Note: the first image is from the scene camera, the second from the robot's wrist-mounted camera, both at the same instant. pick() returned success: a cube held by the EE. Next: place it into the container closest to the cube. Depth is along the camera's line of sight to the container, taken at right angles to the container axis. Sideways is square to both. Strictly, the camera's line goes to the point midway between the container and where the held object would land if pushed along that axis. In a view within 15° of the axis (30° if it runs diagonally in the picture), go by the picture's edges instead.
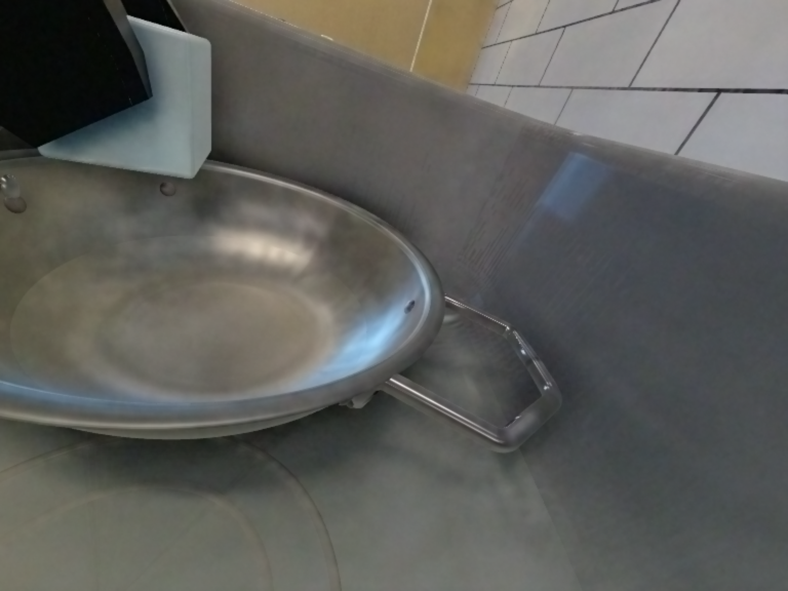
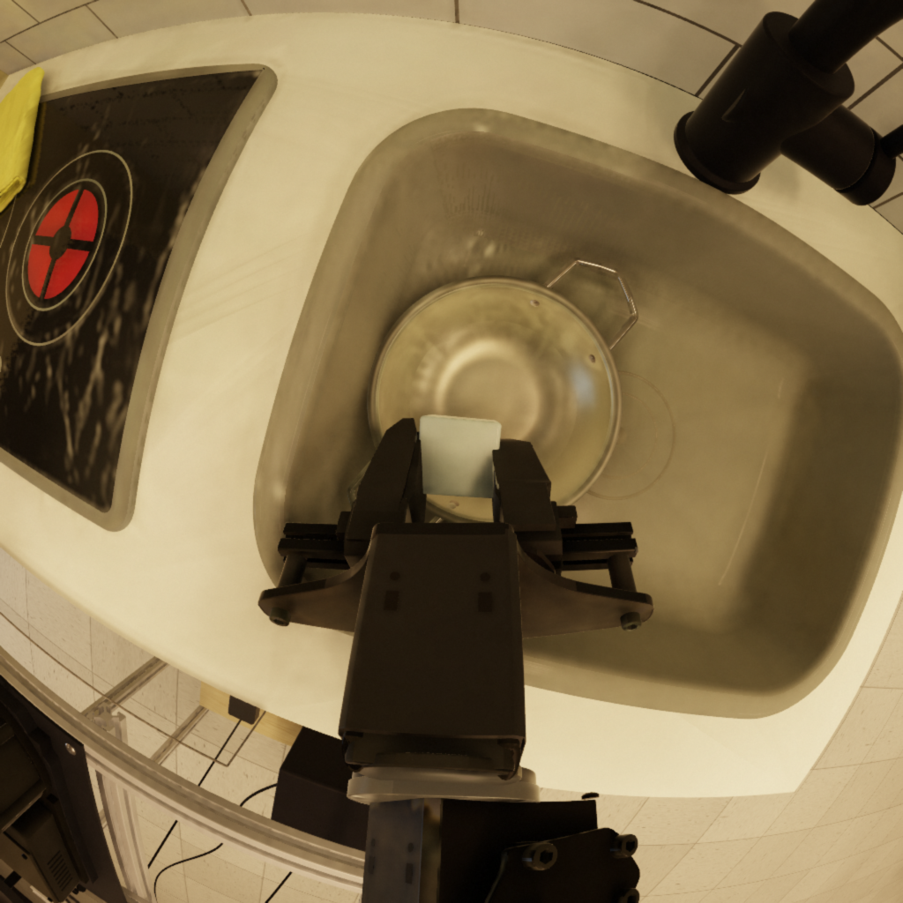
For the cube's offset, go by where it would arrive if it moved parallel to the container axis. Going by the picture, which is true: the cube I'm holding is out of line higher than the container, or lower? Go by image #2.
lower
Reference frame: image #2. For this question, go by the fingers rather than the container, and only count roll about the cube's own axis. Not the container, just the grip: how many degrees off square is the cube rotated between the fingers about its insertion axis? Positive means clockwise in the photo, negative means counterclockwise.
5°
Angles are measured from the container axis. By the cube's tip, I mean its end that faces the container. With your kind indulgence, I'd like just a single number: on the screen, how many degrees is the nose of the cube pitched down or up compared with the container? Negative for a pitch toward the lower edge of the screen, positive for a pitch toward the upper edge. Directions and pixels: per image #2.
+3°
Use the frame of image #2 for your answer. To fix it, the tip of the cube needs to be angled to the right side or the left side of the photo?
It needs to be angled to the left side.
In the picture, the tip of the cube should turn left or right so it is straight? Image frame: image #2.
left
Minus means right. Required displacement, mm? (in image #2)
-12.9 mm
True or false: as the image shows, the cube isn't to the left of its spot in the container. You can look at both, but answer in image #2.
False
